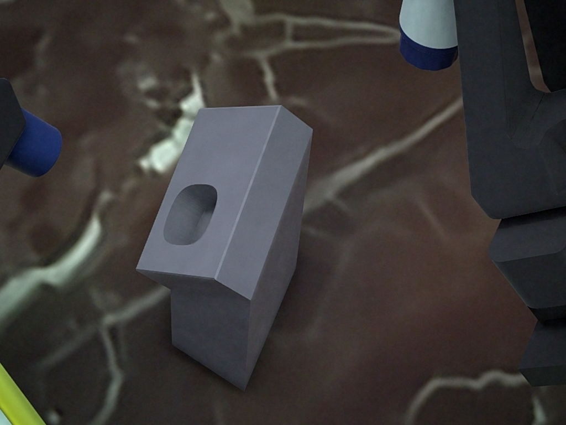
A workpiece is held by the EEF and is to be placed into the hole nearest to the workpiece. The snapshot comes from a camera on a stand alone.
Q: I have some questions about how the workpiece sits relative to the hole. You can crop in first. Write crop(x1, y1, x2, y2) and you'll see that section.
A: crop(0, 40, 310, 350)
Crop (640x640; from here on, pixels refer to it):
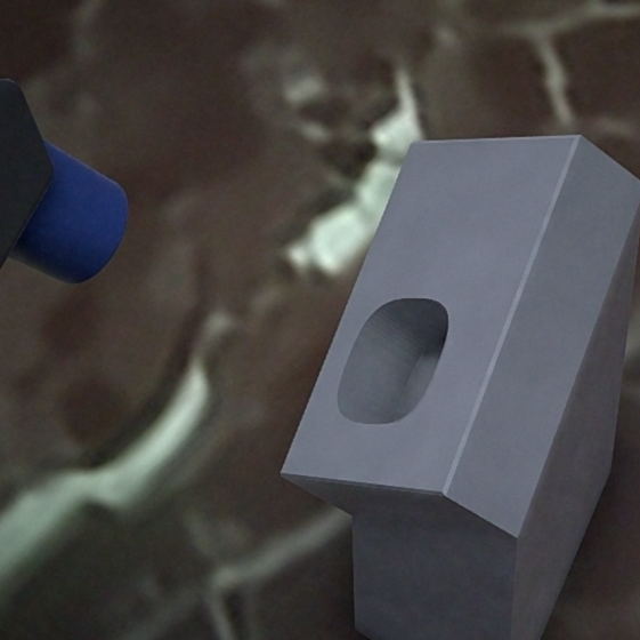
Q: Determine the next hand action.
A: Swing the workpiece's rear end 3 degrees toward the top of the picture and 6 degrees away from the viewer, pivoting on its leading end. Move the workpiece 7.3 mm toward the top of the picture. Then slide it straight in.
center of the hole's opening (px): (392, 360)
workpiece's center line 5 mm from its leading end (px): (62, 218)
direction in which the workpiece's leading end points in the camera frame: [0.60, 0.34, 0.73]
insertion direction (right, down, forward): [0.63, 0.43, 0.65]
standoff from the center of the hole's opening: 56.0 mm
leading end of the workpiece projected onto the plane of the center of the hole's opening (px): (365, 399)
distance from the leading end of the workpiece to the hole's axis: 7.3 mm
